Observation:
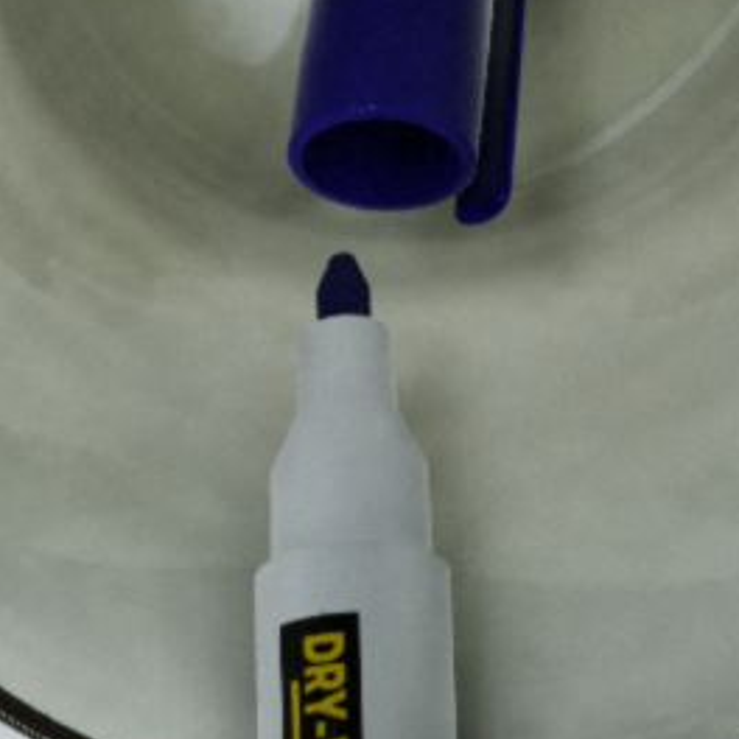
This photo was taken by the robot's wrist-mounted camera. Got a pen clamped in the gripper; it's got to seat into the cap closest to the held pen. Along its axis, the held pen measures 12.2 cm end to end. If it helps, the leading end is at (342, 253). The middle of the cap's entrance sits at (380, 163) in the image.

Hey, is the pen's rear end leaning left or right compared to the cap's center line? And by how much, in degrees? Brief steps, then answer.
Leading end at (342, 253)
30 mm back along its center line: (352, 594)
If it were straight, that would be at (300, 591)
The difference has a component of 51.8 px right
At about 12.84 px/mm, that's 51.8 / 12.84 = 4.0 mm
Its rear end leans asin(4.0 / 30) = 8° that way, so its leading end points left
Answer: right, 8 deg
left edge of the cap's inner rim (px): (300, 156)
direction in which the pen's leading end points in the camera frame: [0.02, -0.96, 0.28]
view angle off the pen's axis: 61 deg
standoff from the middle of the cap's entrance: 8.4 mm
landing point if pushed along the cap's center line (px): (353, 163)
